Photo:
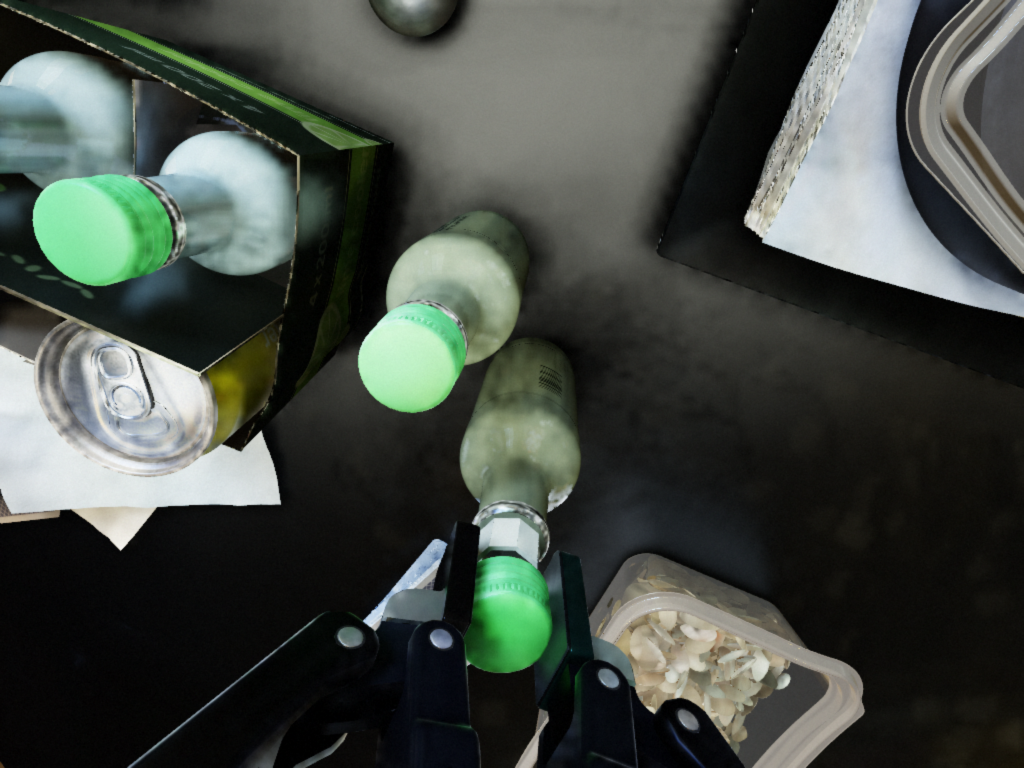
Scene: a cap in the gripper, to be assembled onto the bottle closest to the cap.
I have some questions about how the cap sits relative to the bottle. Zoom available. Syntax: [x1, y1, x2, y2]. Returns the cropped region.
[430, 510, 620, 700]
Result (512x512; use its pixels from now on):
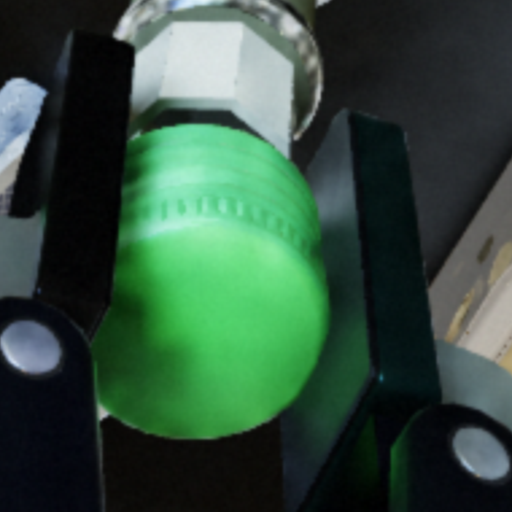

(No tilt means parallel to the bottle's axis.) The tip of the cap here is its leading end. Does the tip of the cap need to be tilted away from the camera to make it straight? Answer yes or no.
no

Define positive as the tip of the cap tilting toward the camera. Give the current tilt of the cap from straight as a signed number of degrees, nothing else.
-5

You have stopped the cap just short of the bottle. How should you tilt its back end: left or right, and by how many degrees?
Left, 7°

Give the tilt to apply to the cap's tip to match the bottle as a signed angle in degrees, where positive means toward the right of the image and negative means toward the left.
+7°

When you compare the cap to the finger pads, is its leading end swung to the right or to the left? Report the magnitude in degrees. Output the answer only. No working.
0°

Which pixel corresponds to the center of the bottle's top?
[200, 171]

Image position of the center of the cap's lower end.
[192, 223]

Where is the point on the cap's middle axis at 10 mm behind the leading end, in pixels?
[196, 287]

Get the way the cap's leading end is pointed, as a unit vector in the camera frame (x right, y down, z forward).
[-0.05, -0.30, 0.95]

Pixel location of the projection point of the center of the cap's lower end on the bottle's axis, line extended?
[193, 224]

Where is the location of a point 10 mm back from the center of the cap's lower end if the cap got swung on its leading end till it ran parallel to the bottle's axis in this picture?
[183, 294]

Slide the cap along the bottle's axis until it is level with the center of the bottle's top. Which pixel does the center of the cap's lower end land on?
[199, 170]

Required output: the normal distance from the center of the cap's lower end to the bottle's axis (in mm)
0

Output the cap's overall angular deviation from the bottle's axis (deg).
9
